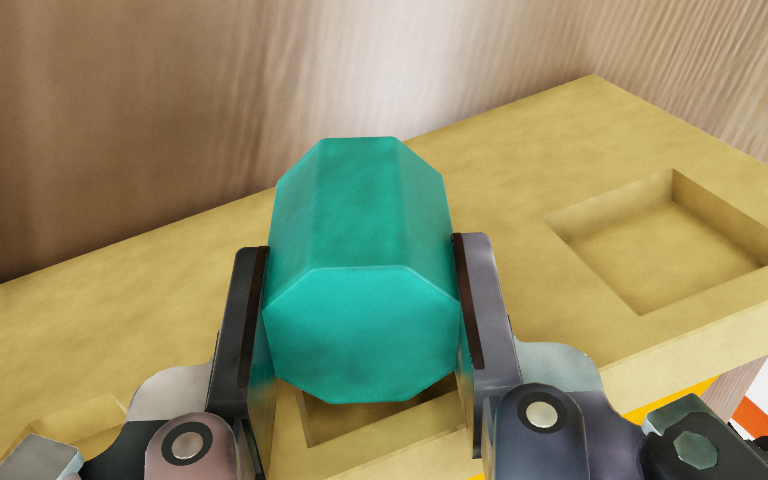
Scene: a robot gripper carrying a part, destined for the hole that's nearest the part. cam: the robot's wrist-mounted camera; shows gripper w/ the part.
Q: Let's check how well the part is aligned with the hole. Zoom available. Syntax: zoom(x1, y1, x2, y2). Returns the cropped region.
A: zoom(220, 90, 610, 480)
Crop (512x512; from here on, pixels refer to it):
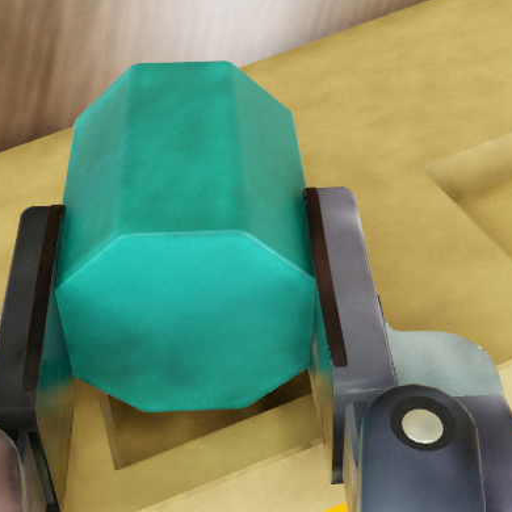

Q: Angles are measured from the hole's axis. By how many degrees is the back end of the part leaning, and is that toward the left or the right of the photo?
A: 11°, toward the right.

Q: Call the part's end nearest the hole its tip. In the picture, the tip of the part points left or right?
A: left

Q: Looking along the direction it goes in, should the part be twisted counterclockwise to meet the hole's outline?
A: Yes.

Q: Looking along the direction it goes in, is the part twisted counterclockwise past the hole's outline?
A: No.

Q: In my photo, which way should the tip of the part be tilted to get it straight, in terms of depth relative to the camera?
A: Toward the camera

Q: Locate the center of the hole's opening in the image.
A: (200, 331)

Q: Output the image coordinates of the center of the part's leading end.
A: (192, 311)

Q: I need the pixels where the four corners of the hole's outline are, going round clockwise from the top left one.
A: (76, 296), (265, 225), (356, 375), (114, 471)

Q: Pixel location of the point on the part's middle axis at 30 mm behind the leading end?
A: (186, 175)

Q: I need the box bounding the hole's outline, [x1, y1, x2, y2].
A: [76, 225, 356, 471]

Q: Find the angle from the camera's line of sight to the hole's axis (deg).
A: 48°

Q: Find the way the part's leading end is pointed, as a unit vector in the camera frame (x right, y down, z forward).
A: [0.01, 0.76, 0.65]

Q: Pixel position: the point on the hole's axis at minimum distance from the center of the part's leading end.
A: (193, 311)

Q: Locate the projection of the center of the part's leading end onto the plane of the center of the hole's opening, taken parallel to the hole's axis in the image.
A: (199, 331)

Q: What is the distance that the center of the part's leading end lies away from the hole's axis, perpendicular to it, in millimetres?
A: 0.4 mm
